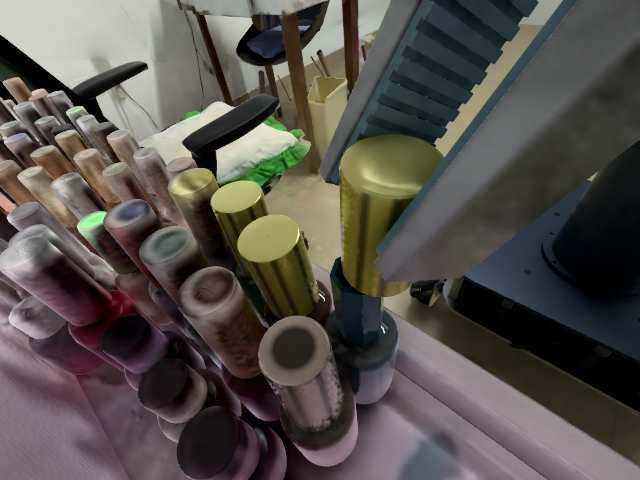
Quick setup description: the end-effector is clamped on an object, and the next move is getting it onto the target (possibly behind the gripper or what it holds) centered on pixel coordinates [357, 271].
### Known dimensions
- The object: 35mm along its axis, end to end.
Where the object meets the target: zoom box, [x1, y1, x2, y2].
[250, 120, 480, 350]
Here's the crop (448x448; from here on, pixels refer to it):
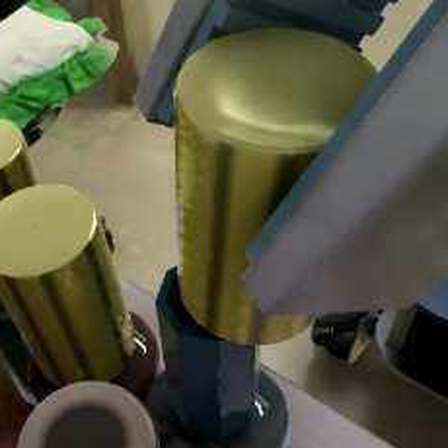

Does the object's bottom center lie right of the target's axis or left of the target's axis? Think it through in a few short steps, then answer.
Bottom at [250, 282], target at [210, 295]
Gap along the axis ≈ 2.5 mm
Pushed straight on, it lands at [250, 292]
Its miss has a component of 40.1 px right
Scale that way ≈ 6.81 px/mm
Offset = 40.1 / 6.81 = 5.9 mm
Answer: right

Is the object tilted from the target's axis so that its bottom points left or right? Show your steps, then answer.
Bottom at [250, 282]
30 mm back along its center line: [272, 121]
If it were straight, that would be at [258, 109]
The difference has a component of 13.6 px right
At about 9.55 px/mm, that's 13.6 / 9.55 = 1.4 mm
Its top leans asin(1.4 / 30) = 3° that way, so its bottom points left
Answer: left

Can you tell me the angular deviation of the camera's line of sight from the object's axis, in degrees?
35°

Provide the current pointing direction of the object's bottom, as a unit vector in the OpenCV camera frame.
[0.07, 0.63, 0.77]

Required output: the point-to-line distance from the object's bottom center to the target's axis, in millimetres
5.9 mm

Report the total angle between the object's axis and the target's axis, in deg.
5°
